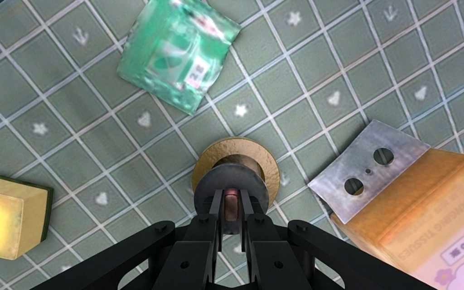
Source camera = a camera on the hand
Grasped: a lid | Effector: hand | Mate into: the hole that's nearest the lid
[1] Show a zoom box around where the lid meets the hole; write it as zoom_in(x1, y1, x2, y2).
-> zoom_in(170, 130, 300, 260)
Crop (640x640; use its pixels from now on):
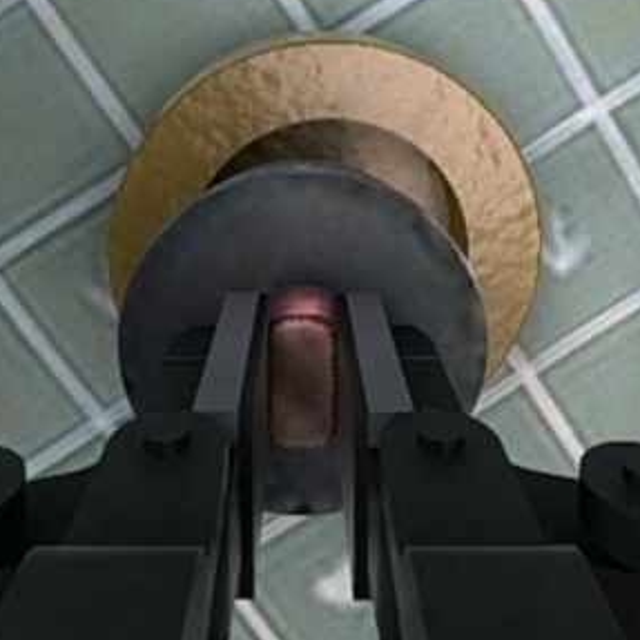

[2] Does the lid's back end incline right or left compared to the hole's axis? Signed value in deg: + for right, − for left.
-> -4

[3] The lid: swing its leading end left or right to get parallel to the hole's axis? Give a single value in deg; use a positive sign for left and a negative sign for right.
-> 4

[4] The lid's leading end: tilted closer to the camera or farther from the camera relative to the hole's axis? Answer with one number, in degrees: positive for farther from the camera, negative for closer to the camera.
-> 0

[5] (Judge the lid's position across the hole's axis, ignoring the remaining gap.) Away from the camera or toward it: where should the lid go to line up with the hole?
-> Away from it

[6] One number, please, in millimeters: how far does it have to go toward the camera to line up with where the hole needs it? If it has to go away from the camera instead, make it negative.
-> -2.3 mm
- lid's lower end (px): [303, 302]
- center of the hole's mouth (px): [328, 257]
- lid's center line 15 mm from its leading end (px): [302, 344]
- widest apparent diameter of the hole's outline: 283 px
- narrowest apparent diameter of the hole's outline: 267 px
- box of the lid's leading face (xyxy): [155, 159, 451, 437]
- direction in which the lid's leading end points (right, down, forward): [0.00, -0.16, 0.99]
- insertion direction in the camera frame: [-0.06, -0.15, 0.99]
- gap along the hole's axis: 23.8 mm
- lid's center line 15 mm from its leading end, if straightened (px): [308, 343]
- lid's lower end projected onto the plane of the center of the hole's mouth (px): [296, 253]
